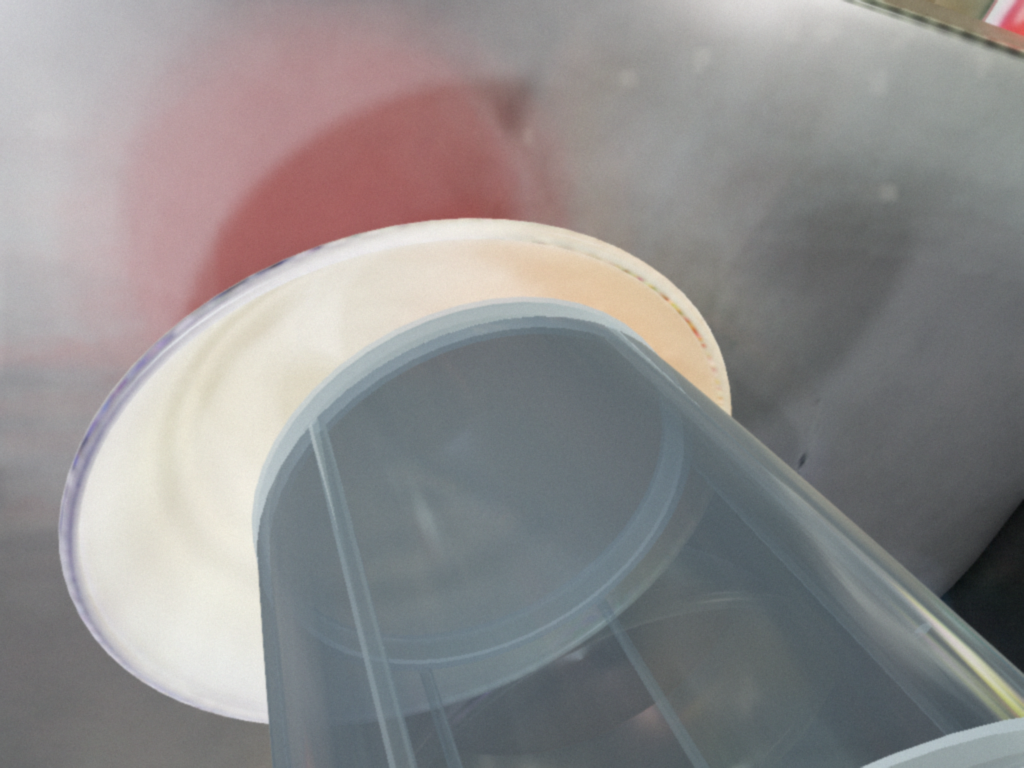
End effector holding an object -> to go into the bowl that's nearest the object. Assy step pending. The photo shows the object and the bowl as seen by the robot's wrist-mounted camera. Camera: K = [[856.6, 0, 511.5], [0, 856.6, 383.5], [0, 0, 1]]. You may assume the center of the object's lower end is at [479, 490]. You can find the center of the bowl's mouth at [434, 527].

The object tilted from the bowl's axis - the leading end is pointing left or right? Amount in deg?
left, 3.1°
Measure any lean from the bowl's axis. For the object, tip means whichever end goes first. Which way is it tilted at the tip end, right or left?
left
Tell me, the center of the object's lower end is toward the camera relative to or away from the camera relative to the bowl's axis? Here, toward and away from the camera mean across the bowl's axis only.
toward
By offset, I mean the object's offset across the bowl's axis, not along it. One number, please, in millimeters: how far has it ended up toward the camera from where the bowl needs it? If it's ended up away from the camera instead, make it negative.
+15 mm
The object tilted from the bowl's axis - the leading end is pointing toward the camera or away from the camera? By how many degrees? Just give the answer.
away, 1.7°
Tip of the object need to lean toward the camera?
Yes
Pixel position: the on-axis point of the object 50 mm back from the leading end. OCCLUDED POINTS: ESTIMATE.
[546, 620]
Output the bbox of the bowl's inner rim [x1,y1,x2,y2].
[77, 238, 720, 722]
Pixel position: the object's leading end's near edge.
[418, 316]
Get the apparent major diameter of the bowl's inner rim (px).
666 px
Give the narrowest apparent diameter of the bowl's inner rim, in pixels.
449 px
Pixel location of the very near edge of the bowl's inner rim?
[324, 266]
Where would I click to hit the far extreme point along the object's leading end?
[523, 614]
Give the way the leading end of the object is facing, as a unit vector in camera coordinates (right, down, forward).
[-0.36, -0.55, 0.75]
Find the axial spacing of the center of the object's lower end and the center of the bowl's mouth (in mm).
6 mm
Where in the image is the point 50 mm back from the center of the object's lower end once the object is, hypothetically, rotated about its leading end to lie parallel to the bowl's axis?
[538, 628]
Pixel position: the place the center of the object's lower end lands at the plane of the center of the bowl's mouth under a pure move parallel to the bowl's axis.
[473, 475]
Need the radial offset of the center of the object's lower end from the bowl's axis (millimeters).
22 mm
